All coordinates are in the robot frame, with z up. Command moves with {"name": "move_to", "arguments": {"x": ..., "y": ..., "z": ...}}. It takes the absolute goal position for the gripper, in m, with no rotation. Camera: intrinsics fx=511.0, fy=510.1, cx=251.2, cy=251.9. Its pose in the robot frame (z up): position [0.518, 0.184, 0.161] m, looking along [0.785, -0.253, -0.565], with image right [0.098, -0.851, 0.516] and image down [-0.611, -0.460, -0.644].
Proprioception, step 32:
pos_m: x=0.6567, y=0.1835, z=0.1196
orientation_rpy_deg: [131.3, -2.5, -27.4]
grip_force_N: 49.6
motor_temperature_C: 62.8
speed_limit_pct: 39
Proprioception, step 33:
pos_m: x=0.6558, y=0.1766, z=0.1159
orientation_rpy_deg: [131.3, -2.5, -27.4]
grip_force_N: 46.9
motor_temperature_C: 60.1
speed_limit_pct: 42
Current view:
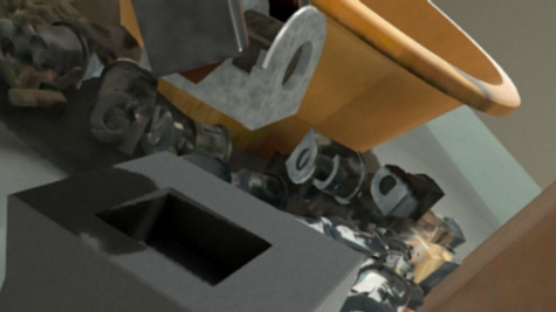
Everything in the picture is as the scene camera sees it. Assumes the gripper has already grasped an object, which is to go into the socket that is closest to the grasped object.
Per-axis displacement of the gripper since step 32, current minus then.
x=-0.0009, y=-0.0069, z=-0.0037

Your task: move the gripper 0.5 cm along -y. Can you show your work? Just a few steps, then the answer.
Now at x=0.6558, y=0.1766, z=0.1159
Move by x=0.0000, y=-0.0050, z=0.0000
x: 0.6558 + 0.0000 = 0.6558
y: 0.1766 - 0.0050 = 0.1716
z: 0.1159 + 0.0000 = 0.1159
Answer: {"name": "move_to", "arguments": {"x": 0.6558, "y": 0.1716, "z": 0.1159}}

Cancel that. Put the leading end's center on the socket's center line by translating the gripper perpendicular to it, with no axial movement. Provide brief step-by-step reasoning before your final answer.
Now at x=0.6558, y=0.1766, z=0.1159
Move by x=-0.0184, y=-0.0004, z=0.0024
x: 0.6558 - 0.0184 = 0.6374
y: 0.1766 - 0.0004 = 0.1762
z: 0.1159 + 0.0024 = 0.1183
Answer: {"name": "move_to", "arguments": {"x": 0.6374, "y": 0.1762, "z": 0.1183}}
